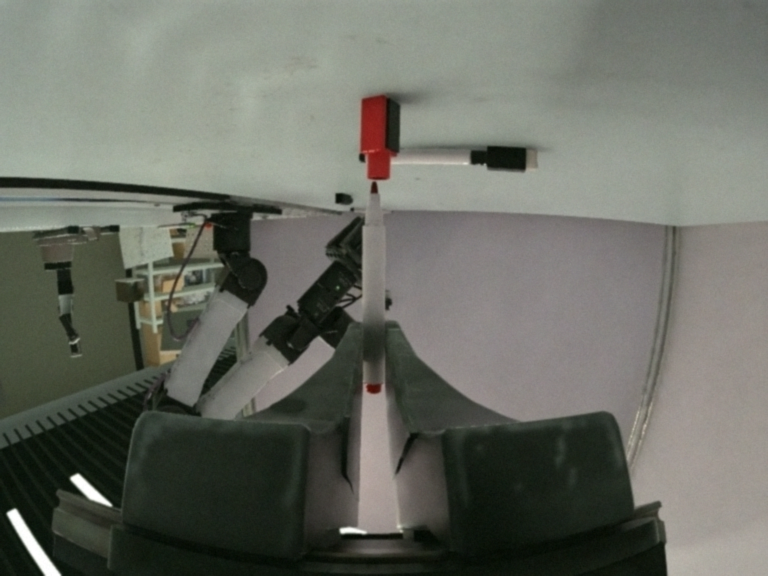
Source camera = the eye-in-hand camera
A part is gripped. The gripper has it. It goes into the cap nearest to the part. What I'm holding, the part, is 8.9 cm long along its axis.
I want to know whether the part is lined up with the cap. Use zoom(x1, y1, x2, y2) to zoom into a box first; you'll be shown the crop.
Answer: zoom(310, 150, 410, 250)
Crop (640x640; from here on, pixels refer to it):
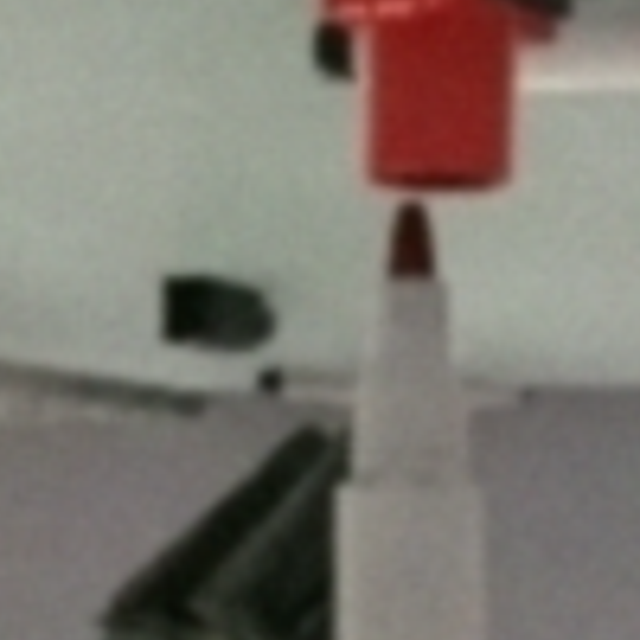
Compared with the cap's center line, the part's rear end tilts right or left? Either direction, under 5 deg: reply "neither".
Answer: neither
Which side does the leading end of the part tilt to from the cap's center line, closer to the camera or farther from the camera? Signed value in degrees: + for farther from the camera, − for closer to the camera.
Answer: 0.2
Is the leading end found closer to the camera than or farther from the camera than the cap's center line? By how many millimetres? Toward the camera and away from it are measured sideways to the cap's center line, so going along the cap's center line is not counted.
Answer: Can't tell exactly from this view: somewhere between 1.0 mm farther and 11.0 mm farther. I'd look again from closer, or from another side.
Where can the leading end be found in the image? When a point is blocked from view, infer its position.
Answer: [411, 201]
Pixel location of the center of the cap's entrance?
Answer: [438, 182]
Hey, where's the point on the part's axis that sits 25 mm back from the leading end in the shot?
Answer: [409, 592]
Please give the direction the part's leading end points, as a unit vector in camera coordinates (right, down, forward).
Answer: [0.00, -0.99, -0.13]
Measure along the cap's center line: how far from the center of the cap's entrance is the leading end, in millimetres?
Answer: 0.8 mm
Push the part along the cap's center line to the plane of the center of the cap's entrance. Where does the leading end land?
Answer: [412, 188]
